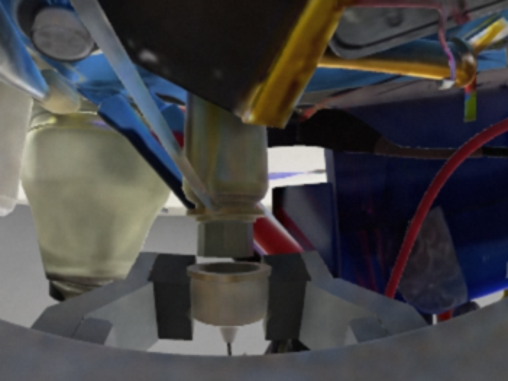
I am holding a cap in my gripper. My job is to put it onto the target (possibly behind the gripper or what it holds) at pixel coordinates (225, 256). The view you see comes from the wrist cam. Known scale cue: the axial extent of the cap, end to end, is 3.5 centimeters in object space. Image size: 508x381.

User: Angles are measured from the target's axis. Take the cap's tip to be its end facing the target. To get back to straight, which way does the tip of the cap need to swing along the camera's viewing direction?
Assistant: Away from the camera

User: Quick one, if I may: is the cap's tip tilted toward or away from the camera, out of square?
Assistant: Toward

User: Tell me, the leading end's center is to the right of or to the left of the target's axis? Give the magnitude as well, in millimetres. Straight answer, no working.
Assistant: 0.8 mm right

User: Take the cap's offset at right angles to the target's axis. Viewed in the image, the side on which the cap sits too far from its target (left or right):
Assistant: Right

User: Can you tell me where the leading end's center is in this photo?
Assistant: [228, 267]

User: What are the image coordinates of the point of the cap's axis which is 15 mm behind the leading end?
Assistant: [228, 325]

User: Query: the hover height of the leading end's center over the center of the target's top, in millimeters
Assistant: 2.5

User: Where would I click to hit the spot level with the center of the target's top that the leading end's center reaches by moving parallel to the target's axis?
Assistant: [228, 257]
